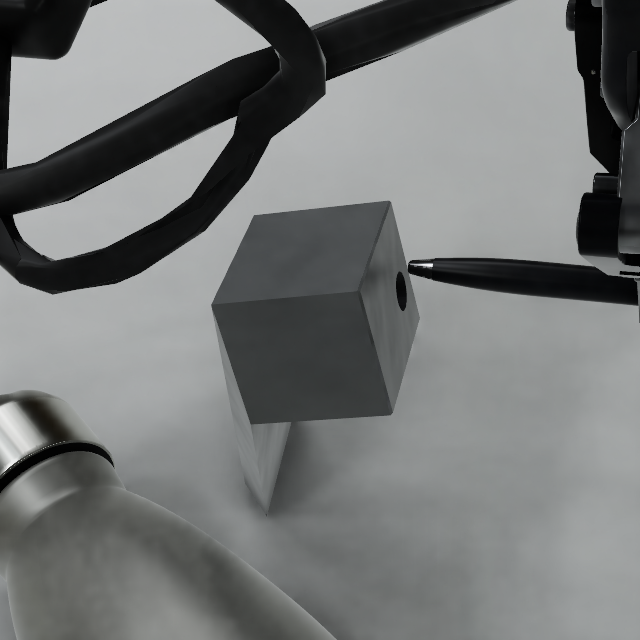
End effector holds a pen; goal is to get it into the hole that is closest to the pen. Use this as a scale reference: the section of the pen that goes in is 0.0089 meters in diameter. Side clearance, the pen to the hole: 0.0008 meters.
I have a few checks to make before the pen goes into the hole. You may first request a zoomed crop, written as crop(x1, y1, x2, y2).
crop(290, 170, 490, 370)
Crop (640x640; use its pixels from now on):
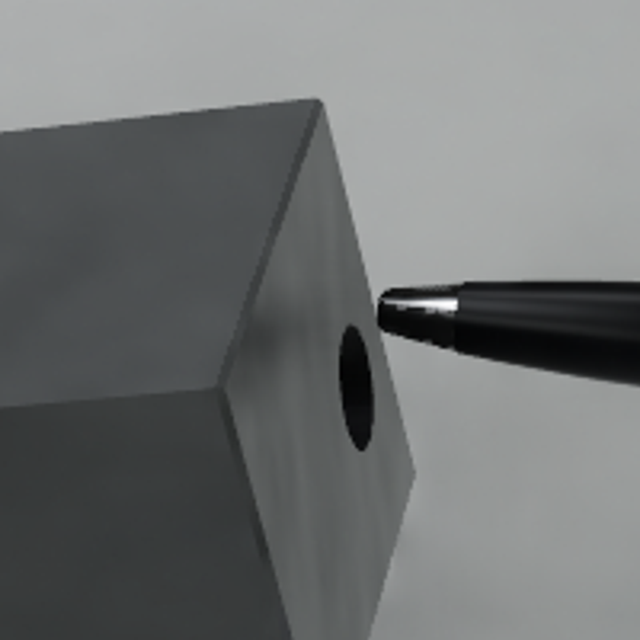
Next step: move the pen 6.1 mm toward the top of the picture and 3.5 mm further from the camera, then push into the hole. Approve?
No. That move goes the wrong way. Swing the pen's back end 10.6° toward the top of the picture, pivoting on its leading end. Shift the pen 6.1 mm toward the bottom of the picture and 3.5 mm further from the camera. Then push it straight in.
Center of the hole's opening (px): [356, 387]
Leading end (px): [379, 310]
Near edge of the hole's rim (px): [340, 389]
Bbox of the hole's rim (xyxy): [339, 324, 373, 451]
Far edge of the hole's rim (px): [372, 385]
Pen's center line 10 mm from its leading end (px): [500, 321]
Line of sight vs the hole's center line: 75.2°
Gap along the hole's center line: 3.5 mm
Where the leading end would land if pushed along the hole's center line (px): [338, 313]
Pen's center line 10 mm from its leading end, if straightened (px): [500, 298]
